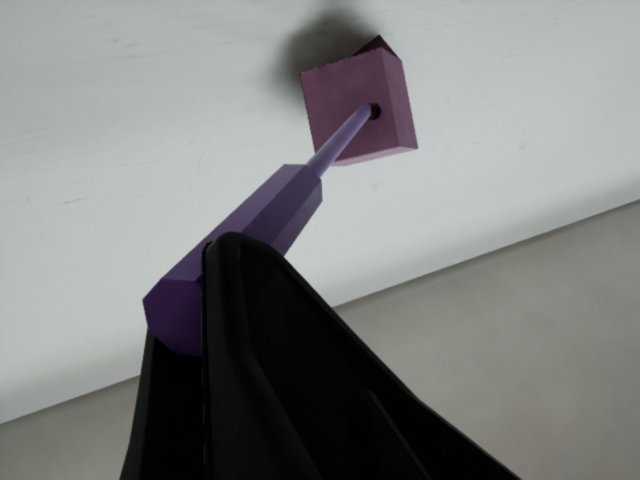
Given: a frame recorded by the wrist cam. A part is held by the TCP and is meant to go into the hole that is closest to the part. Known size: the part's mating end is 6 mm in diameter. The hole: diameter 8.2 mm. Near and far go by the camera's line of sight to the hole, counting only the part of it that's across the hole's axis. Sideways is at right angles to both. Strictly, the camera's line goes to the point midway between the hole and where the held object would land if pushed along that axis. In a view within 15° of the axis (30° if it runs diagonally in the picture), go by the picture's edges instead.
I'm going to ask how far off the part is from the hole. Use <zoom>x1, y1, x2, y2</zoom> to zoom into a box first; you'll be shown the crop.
<zoom>300, 70, 400, 170</zoom>
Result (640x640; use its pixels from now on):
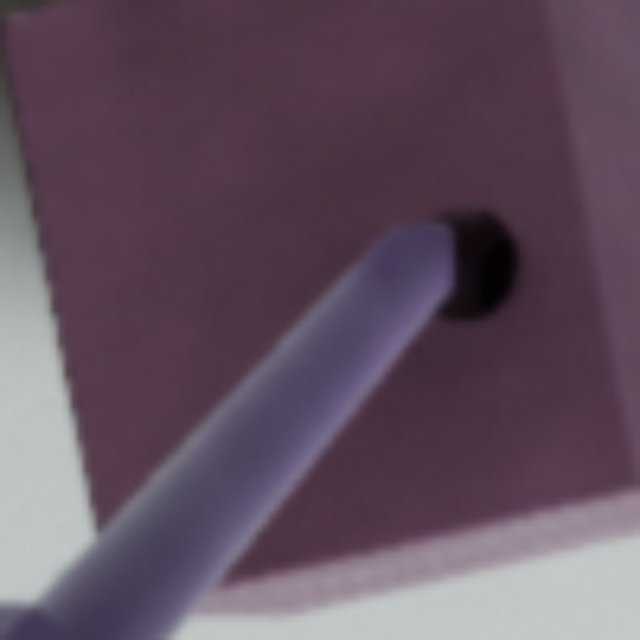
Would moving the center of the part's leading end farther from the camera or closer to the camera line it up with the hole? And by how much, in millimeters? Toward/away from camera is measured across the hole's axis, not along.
Closer, 1.2 mm
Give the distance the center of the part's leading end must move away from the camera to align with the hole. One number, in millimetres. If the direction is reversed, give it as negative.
-1.2
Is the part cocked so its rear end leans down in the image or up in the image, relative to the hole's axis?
Down
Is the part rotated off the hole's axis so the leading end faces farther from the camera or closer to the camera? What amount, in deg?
Farther, 13.5 degrees
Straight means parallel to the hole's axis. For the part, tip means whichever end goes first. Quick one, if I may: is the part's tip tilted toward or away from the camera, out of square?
Away
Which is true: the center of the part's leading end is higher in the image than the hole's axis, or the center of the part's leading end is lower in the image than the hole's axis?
Higher
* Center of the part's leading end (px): [440, 235]
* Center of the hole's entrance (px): [463, 264]
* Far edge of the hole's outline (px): [412, 248]
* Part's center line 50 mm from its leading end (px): [309, 386]
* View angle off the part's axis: 13.5 degrees
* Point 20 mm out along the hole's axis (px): [373, 237]
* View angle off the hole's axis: 18.6 degrees
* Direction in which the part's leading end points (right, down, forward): [0.24, -0.40, 0.89]
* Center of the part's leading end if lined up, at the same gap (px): [449, 260]
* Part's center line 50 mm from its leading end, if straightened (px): [179, 150]
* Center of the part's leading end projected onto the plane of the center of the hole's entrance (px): [454, 239]
